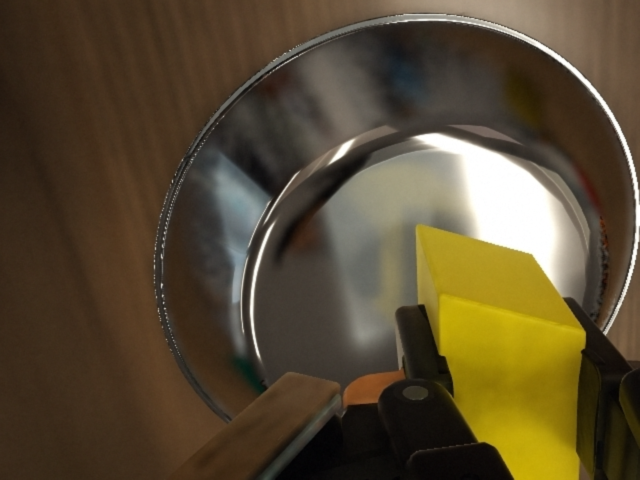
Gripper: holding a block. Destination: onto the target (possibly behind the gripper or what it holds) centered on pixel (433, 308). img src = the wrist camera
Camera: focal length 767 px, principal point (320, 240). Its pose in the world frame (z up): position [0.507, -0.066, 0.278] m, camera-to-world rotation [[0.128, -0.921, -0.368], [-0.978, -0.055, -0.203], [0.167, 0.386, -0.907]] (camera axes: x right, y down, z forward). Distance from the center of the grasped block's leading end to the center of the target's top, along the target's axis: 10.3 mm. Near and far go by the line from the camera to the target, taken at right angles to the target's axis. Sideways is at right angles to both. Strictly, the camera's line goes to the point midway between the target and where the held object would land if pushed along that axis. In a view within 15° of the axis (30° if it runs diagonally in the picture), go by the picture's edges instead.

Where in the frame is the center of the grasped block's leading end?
(474, 315)
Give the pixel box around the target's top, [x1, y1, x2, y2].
[250, 131, 604, 457]
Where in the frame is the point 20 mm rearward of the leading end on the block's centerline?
(490, 356)
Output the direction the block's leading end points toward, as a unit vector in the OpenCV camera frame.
[0.02, -0.34, 0.94]
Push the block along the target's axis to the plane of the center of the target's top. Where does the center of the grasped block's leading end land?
(460, 296)
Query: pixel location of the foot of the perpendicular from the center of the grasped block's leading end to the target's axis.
(446, 328)
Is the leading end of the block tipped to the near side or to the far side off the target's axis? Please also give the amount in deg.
far side, 9 deg
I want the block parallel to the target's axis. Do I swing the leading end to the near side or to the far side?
near side
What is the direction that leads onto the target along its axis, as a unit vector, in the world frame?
[0.00, 0.00, -1.00]
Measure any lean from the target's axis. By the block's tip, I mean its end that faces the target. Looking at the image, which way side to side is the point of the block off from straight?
Right
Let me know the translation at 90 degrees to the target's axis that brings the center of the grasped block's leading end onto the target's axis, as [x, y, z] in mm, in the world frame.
[-3.8, 6.4, 0.0]
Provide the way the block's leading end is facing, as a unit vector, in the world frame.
[-0.03, -0.19, -0.98]
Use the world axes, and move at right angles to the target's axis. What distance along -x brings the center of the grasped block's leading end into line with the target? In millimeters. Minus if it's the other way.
3.8
